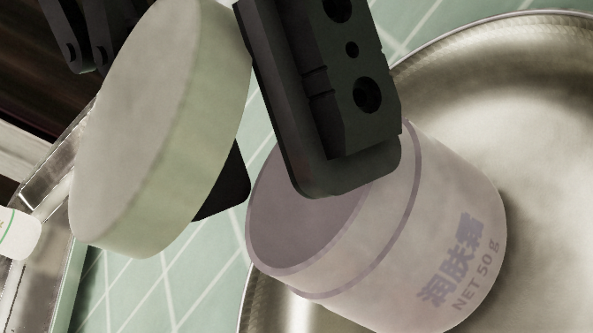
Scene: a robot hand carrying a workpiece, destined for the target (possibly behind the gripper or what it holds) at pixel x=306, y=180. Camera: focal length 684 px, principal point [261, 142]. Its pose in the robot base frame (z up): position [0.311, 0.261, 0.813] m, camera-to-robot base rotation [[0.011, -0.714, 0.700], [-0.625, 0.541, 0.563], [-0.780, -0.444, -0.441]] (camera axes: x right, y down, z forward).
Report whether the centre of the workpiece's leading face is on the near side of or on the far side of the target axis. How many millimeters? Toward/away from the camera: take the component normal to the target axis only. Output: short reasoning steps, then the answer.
Leading end at [177, 131], target at [306, 180]
Gap along the axis ≈ 32.7 mm
Pushed straight on, it lands at [301, 197]
Its miss has a component of 3.8 px to the near side
Scale that way ≈ 2.33 px/mm
Offset = 3.8 / 2.33 = 1.6 mm
Final answer: 1.6 mm to the near side
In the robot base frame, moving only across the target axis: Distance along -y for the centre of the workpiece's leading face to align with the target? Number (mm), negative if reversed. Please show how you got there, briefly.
Move toward the bottom of the picture ≈ -4.1 mm, along [-0.65, 0.76, 0.00]
Move to the far side ≈ 1.6 mm, along [0.76, 0.65, 0.00]
y: -4.1 × 0.76 + 1.6 × 0.65 = -2.1 mm
Final answer: 2.1
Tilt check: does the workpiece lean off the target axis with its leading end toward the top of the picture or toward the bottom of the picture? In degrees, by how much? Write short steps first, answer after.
Leading end at [177, 131]
10 mm back along its center line: [133, 112]
If it were straight, that would be at [134, 108]
The difference has a component of 5.0 px toward the bottom of the picture
At about 5.16 px/mm, that's 5.0 / 5.16 = 1.0 mm
Its tail end leans asin(1.0 / 10) = 6° that way, so its leading end points toward the top of the picture
Final answer: 6° up
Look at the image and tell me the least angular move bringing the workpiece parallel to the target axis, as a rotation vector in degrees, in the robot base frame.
[3, 4, 0]
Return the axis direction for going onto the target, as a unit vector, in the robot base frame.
[0.00, 0.00, -1.00]
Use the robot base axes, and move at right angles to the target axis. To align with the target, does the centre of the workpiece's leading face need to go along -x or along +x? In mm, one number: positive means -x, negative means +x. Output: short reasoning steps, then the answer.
Move toward the bottom of the picture ≈ -4.1 mm, along [-0.65, 0.76, 0.00]
Move to the far side ≈ 1.6 mm, along [0.76, 0.65, 0.00]
x: -4.1 × -0.65 + 1.6 × 0.76 = 3.9 mm
Final answer: -3.9
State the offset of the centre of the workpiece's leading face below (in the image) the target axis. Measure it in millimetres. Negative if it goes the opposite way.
4.1
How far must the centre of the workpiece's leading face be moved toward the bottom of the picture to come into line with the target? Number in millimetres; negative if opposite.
-4.1
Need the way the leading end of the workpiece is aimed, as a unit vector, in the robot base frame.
[0.08, -0.06, -1.00]
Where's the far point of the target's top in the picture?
[265, 158]
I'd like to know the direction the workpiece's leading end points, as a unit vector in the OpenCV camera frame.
[0.81, 0.35, 0.46]
